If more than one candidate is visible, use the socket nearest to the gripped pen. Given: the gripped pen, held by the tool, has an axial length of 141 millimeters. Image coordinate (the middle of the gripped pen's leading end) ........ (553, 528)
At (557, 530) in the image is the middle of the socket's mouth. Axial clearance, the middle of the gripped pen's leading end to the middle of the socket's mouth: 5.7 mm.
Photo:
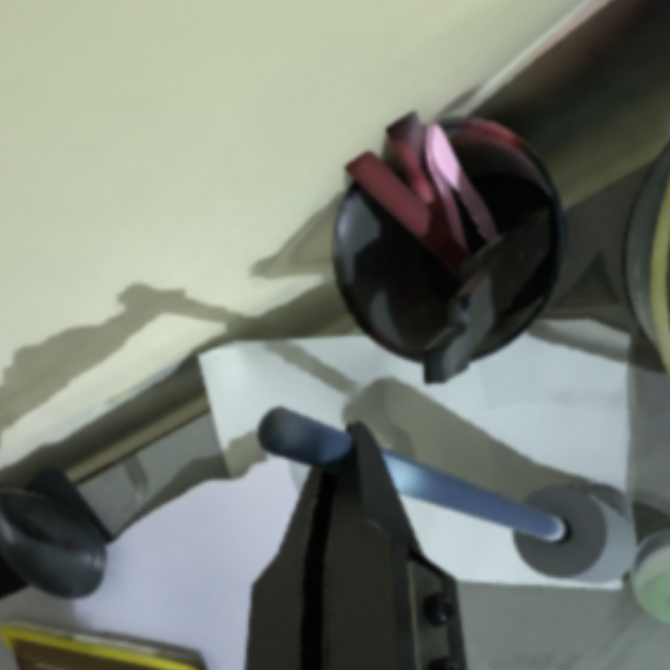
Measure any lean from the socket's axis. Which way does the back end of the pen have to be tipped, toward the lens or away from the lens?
Toward the lens
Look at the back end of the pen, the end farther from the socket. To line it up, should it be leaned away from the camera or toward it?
Toward it
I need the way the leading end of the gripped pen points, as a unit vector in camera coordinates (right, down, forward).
[0.62, 0.24, 0.75]
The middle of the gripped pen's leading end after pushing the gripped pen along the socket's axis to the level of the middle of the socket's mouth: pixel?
(557, 530)
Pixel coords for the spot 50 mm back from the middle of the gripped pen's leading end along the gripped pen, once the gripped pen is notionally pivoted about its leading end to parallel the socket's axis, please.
(501, 509)
